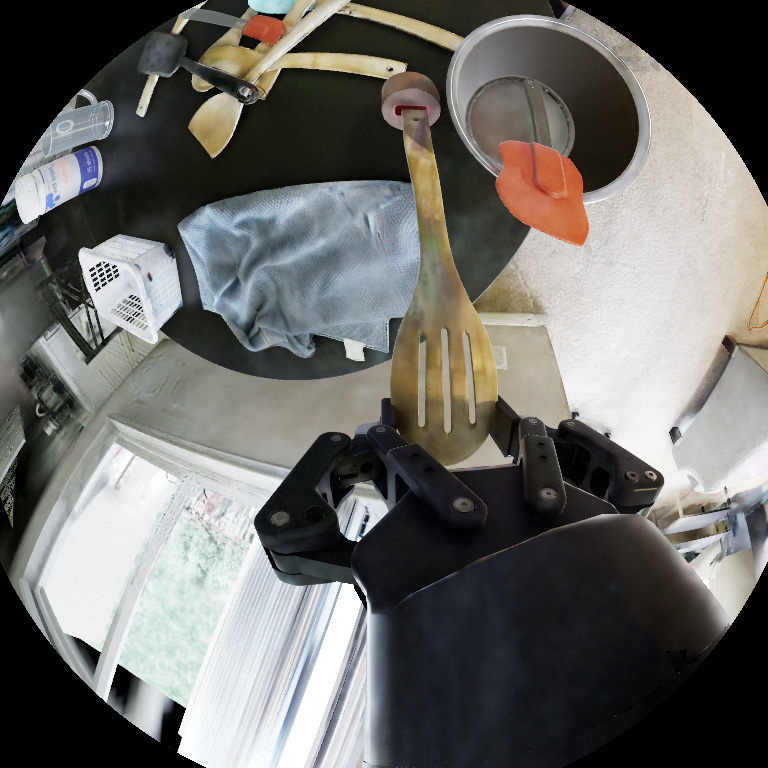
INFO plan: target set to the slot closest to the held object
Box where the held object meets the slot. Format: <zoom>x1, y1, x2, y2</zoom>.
<zoom>360, 90, 470, 200</zoom>
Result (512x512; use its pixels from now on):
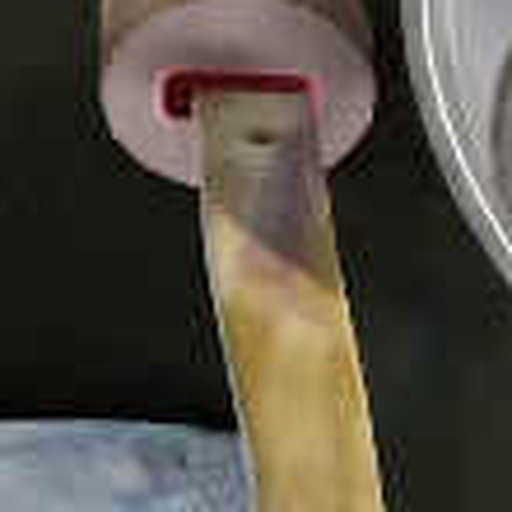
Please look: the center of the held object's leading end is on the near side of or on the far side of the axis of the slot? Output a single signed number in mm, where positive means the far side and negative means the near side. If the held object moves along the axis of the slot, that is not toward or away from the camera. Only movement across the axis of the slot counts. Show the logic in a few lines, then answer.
Leading end at (253, 100), slot at (238, 97)
Gap along the axis ≈ 2.1 mm
Pushed straight in, it lands at (253, 95)
Its miss has a component of 0.7 px to the near side
Scale that way ≈ 3.75 px/mm
Offset = 0.7 / 3.75 = 0.2 mm
Final answer: -0.2
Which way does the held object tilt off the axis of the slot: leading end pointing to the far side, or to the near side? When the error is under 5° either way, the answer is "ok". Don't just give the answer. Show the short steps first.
Leading end at (253, 100)
50 mm back along its center line: (276, 230)
If it were straight, that would be at (270, 240)
The difference has a component of 9.4 px to the near side
At about 4.05 px/mm, that's 9.4 / 4.05 = 2.3 mm
Its tail end leans asin(2.3 / 50) = 3° that way, so its leading end points to the far side
Final answer: ok
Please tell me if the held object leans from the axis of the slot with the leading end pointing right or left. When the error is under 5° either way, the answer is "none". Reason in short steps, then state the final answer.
Leading end at (253, 100)
50 mm back along its center line: (276, 230)
If it were straight, that would be at (270, 240)
The difference has a component of 7.5 px right
At about 5.8 px/mm, that's 7.5 / 5.8 = 1.3 mm
Its tail end leans asin(1.3 / 50) = 1° that way, so its leading end points left
Final answer: none
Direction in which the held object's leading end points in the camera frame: [-0.02, -0.99, 0.11]
